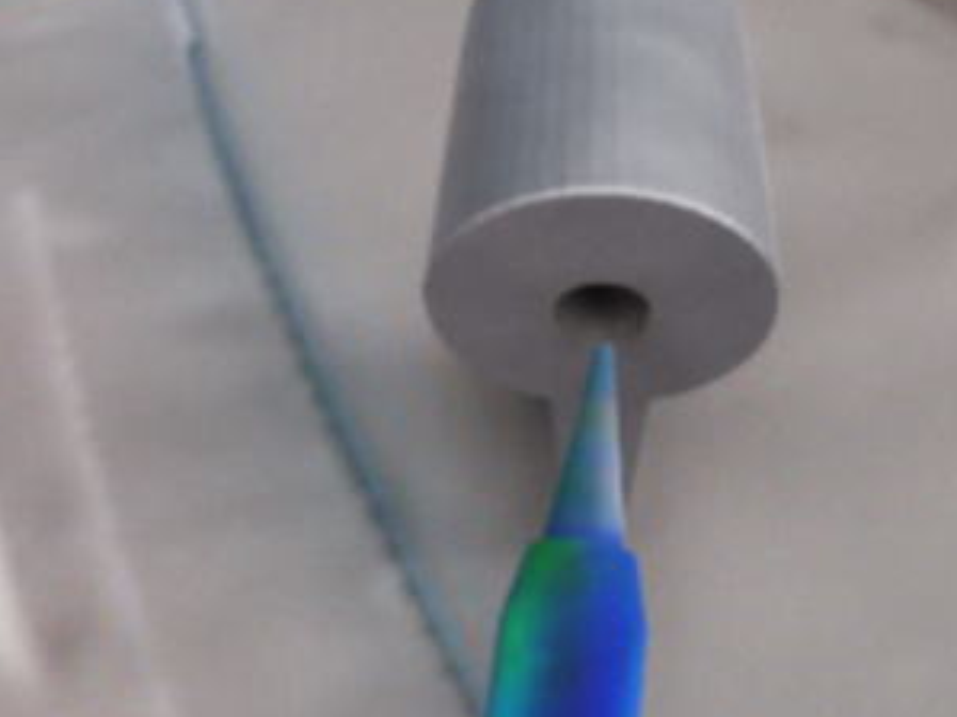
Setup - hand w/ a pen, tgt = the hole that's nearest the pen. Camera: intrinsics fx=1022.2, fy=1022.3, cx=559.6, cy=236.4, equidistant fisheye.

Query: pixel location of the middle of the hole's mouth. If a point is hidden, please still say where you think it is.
x=602, y=313

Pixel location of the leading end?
x=603, y=348

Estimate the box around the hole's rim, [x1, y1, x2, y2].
[552, 283, 652, 341]

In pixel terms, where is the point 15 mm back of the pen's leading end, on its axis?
x=586, y=513

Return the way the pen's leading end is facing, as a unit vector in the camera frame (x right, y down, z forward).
[0.11, -0.82, 0.56]

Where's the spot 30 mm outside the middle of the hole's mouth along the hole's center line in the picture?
x=595, y=659

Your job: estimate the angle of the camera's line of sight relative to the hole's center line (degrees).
54

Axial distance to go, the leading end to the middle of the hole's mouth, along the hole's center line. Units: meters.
0.002 m

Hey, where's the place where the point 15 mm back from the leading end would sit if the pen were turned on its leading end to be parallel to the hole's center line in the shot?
x=601, y=508

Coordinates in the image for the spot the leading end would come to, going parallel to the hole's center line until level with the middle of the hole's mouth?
x=604, y=329

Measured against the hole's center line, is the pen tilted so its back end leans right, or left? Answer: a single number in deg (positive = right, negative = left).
-5

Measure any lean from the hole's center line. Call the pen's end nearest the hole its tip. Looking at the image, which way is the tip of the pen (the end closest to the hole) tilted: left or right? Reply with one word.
right

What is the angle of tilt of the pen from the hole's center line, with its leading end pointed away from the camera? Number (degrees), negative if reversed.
-5

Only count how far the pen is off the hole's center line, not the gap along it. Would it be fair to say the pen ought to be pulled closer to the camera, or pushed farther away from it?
pulled

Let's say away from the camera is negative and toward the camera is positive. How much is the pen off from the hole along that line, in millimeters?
-2 mm
